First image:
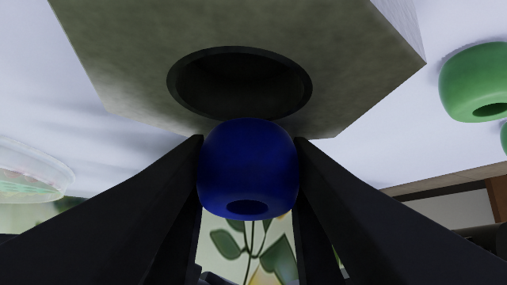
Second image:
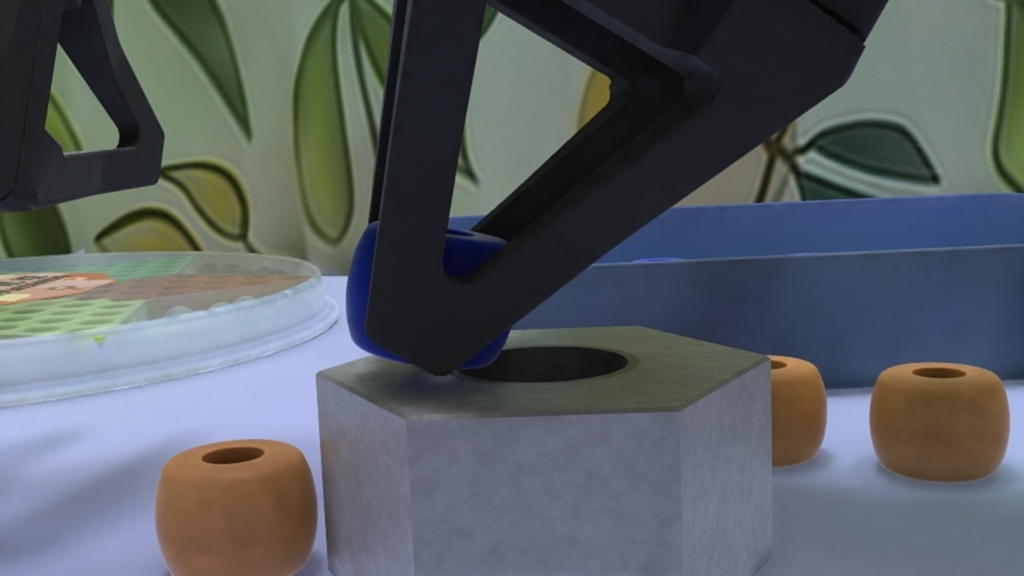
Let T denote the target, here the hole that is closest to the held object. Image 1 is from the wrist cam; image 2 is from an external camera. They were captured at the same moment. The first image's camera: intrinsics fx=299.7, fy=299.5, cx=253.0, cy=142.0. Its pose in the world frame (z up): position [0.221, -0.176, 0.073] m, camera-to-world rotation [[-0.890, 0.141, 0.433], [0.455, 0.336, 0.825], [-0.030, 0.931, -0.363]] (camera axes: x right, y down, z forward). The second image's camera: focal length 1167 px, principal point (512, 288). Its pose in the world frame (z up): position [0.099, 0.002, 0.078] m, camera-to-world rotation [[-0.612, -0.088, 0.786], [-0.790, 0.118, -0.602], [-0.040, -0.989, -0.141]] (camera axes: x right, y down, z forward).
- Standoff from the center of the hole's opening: 3.5 mm
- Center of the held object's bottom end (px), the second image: (422, 354)
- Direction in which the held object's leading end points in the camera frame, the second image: [-0.16, 0.98, 0.12]
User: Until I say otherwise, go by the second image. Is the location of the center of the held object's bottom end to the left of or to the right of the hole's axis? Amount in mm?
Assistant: Left, 20.2 mm
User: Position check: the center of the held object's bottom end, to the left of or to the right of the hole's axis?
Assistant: Left
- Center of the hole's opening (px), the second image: (541, 363)
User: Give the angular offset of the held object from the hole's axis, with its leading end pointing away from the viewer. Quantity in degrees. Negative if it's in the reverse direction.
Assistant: -1.0
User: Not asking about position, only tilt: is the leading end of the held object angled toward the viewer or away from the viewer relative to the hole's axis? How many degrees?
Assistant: Toward, 1.0 degrees
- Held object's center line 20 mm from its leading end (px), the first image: (247, 203)
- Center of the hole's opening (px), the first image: (240, 93)
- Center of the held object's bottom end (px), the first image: (249, 139)
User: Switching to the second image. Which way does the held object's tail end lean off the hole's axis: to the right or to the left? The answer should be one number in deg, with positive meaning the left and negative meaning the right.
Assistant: -11.4
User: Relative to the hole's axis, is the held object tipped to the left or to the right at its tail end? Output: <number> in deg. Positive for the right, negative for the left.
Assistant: 11.4
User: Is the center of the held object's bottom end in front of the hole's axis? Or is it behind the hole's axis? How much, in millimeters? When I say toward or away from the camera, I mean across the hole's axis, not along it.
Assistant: In front, 5.2 mm
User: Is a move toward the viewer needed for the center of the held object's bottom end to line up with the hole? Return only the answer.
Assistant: No
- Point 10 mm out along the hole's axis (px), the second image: (539, 306)
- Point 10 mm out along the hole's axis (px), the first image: (237, 131)
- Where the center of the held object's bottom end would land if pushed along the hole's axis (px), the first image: (249, 128)
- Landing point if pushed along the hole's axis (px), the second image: (423, 375)
